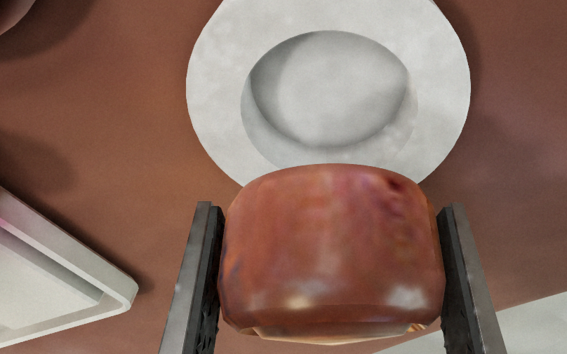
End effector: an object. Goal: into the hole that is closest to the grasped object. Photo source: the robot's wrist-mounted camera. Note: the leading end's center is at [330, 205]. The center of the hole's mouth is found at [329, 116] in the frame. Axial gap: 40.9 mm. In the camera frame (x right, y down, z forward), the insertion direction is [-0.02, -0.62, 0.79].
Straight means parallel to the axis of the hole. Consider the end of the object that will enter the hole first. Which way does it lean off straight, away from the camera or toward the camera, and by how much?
Toward the camera, 22°

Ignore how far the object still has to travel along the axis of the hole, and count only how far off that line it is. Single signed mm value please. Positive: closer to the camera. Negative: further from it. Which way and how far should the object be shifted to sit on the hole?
10
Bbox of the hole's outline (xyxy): [240, 30, 417, 181]
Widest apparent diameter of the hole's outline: 178 px
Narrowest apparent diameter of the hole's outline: 150 px
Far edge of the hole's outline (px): [330, 181]
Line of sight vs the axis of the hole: 33°
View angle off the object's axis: 69°
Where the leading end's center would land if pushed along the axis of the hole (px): [329, 135]
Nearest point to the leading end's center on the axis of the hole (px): [330, 185]
